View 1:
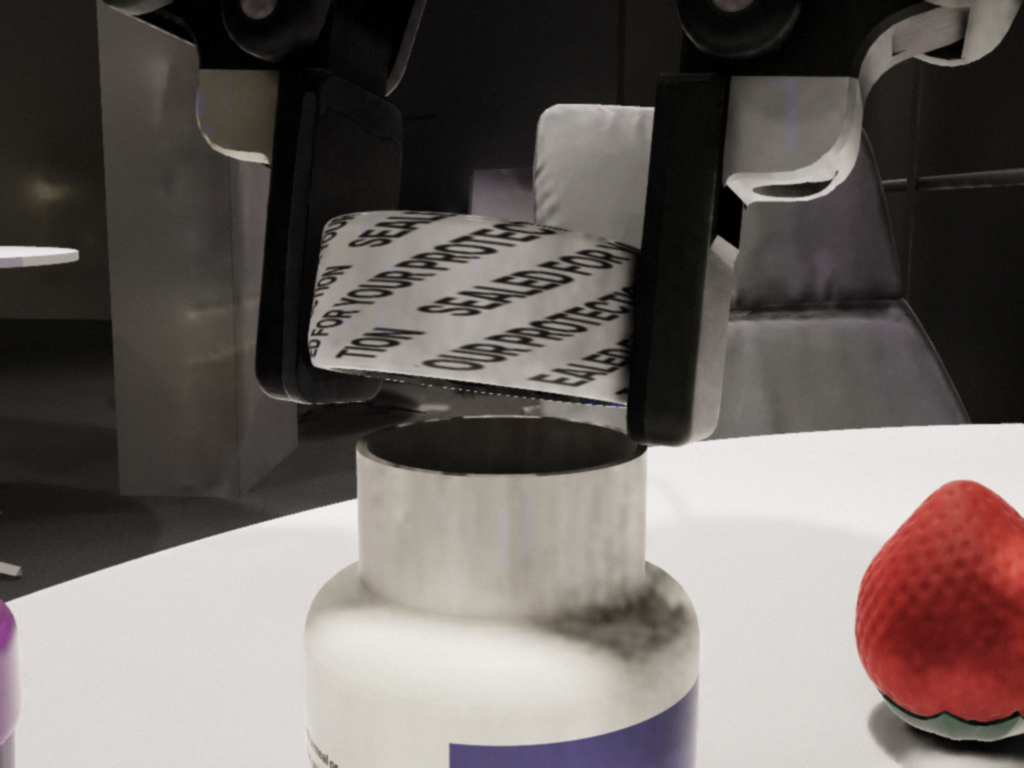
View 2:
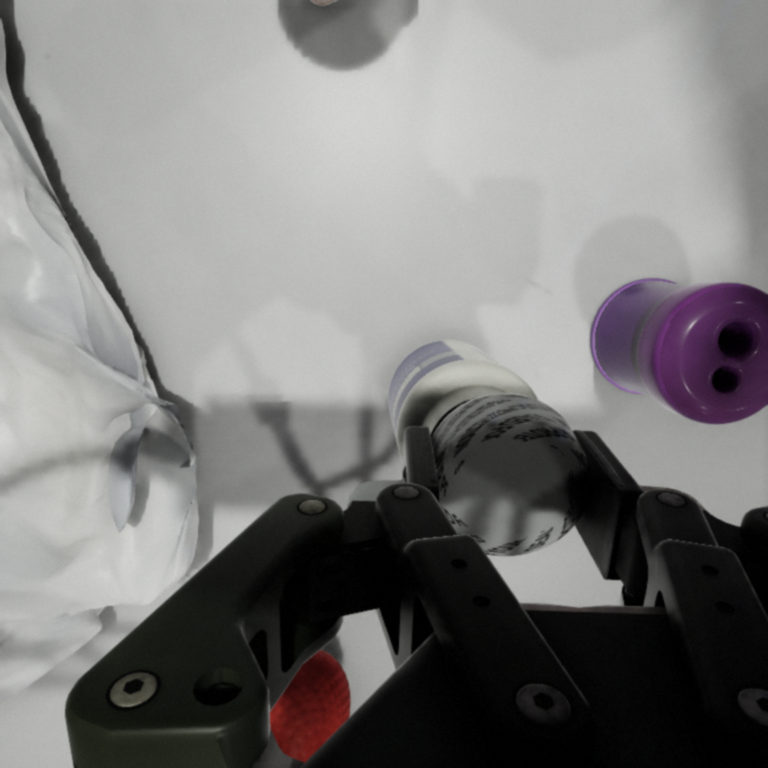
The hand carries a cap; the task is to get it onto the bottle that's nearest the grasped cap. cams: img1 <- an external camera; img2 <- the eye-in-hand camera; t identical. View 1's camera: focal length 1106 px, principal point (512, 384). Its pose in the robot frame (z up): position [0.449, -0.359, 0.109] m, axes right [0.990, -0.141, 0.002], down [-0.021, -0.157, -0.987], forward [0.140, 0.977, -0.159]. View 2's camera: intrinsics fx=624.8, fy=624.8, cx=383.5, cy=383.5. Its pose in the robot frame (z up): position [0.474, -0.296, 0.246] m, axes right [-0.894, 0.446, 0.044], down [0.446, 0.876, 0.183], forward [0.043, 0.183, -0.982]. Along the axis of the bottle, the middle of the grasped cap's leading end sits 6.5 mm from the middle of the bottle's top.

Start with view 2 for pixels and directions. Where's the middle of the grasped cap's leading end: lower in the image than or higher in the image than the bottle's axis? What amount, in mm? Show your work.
Leading end at (499, 458), bottle at (486, 455)
Gap along the axis ≈ 6.5 mm
Pushed straight on, it lands at (494, 451)
Its miss has a component of 4.6 px up in the image
Scale that way ≈ 3.49 px/mm
Offset = 4.6 / 3.49 = 1.3 mm
So: Higher, 1.3 mm
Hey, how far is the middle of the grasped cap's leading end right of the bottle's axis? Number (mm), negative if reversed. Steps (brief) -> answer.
Leading end at (499, 458), bottle at (486, 455)
Gap along the axis ≈ 6.5 mm
Pushed straight on, it lands at (494, 451)
Its miss has a component of 8.0 px right
Scale that way ≈ 3.59 px/mm
Offset = 8.0 / 3.59 = 2.2 mm
So: 2.2
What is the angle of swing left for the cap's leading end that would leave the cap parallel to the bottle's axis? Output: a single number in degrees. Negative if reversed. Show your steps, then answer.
Leading end at (499, 458)
10 mm back along its center line: (505, 478)
If it were straight, that would be at (508, 470)
The difference has a component of 2.2 px left
At about 3.95 px/mm, that's 2.2 / 3.95 = 0.6 mm
Its tail end leans asin(0.6 / 10) = 3° that way, so its leading end points right
So: 3
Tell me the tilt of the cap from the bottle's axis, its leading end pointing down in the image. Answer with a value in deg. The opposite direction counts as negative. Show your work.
Leading end at (499, 458)
10 mm back along its center line: (505, 478)
If it were straight, that would be at (508, 470)
The difference has a component of 8.5 px down in the image
At about 3.82 px/mm, that's 8.5 / 3.82 = 2.2 mm
Its tail end leans asin(2.2 / 10) = 13° that way, so its leading end points up in the image
So: -13
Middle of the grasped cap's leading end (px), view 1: (479, 388)
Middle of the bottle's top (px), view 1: (502, 442)
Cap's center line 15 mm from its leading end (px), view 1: (496, 258)
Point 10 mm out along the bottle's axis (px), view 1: (502, 356)
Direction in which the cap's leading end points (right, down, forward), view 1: [-0.13, 0.99, -0.04]
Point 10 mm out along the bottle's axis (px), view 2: (494, 467)
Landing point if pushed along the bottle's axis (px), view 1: (480, 443)
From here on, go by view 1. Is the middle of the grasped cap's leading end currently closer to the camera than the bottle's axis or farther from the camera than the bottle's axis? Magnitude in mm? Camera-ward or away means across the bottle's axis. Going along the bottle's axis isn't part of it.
Closer, 0.5 mm
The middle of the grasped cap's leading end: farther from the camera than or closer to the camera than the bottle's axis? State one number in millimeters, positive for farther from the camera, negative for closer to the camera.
-0.5
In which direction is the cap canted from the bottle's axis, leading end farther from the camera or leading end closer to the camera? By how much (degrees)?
Closer, 11 deg
